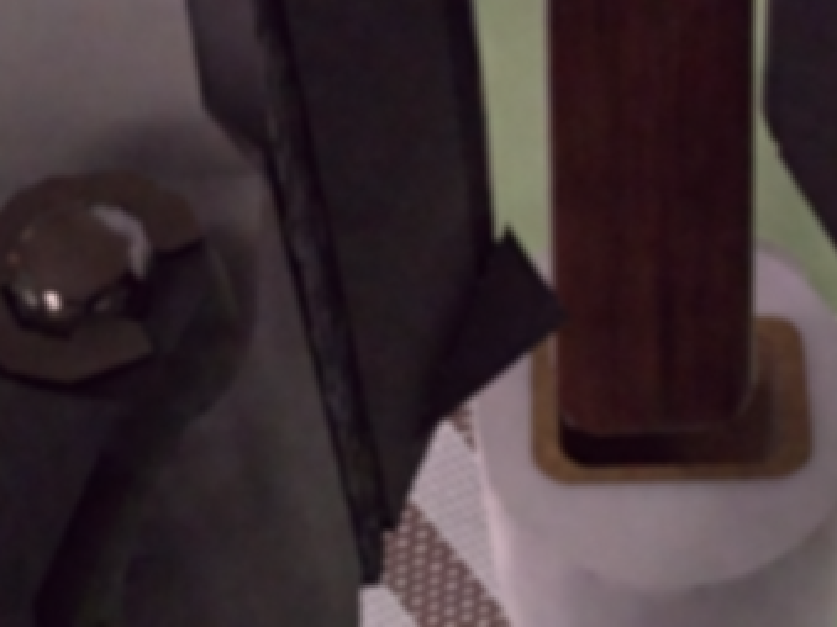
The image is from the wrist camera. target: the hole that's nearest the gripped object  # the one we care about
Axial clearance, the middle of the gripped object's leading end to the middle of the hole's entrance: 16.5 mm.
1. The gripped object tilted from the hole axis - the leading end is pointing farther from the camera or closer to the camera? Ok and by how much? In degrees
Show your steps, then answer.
If it were straight, the gripped object would be seen about 27° from end-on
It's seen about 36° from end-on
Its rear end leans 36 - 27 = 9° farther from the camera, so its leading end points closer to the camera
Answer: 9 deg closer
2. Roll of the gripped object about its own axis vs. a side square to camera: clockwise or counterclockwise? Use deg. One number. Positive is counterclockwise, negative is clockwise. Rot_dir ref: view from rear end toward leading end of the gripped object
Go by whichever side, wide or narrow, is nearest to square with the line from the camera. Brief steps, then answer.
Across its leading end, its midline runs from x=569, y=400 to x=733, y=389
Square to the camera, that would run from x=569, y=395 to x=733, y=394
So it's rolled about 4° counterclockwise
Answer: 4
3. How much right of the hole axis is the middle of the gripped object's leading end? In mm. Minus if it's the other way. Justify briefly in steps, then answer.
Leading end at x=651, y=394, hole at x=669, y=398
Gap along the axis ≈ 16.5 mm
Pushed straight in, it lands at x=653, y=483
Its miss has a component of 17.0 px left
Scale that way ≈ 11.24 px/mm
Offset = 17.0 / 11.24 = 1.5 mm
Answer: -1.5
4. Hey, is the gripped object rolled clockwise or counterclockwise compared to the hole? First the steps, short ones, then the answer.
Across its leading end, its midline runs from x=569, y=400 to x=733, y=389
Matched to the hole, that would run from x=569, y=396 to x=733, y=392
So it's rolled about 3° counterclockwise
Answer: counterclockwise
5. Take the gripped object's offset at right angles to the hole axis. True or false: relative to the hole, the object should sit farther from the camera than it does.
True
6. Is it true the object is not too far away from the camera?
Yes
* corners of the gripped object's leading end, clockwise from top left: x=567, y=358, x=727, y=348, x=739, y=432, x=572, y=443
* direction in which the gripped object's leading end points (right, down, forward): [0.03, 0.74, 0.67]
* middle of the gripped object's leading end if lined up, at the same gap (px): x=668, y=307
